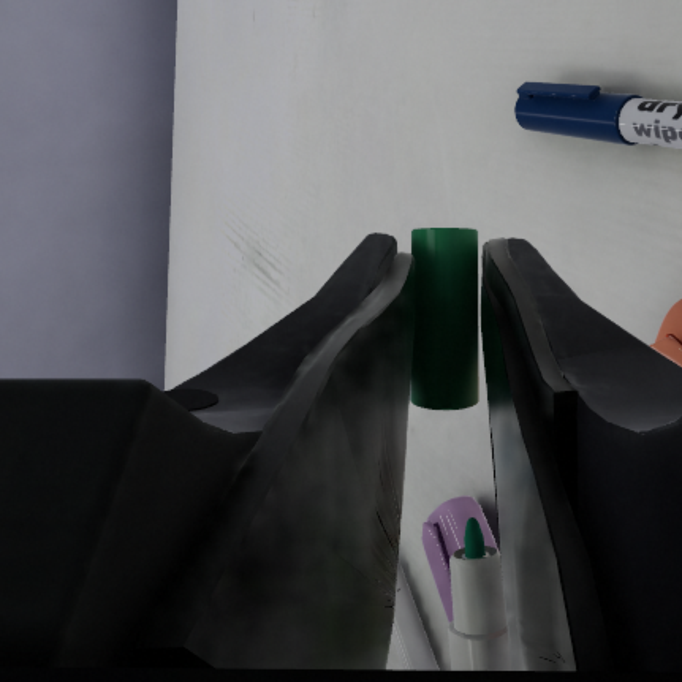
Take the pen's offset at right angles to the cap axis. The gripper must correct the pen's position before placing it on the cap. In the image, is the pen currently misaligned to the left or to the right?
To the right

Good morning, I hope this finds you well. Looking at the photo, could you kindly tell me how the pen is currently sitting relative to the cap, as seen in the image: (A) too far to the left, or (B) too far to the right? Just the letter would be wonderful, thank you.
B

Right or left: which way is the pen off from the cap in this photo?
It's off to the right.

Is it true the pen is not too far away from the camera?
No

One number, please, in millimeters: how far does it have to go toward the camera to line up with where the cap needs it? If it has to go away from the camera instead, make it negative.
+5.3 mm

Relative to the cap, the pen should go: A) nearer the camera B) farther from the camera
A

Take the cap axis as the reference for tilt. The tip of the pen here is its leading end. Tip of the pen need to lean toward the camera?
Yes

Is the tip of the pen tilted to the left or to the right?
The tip is tilted to the left.

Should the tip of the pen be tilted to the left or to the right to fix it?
The tip should be tilted to the right.
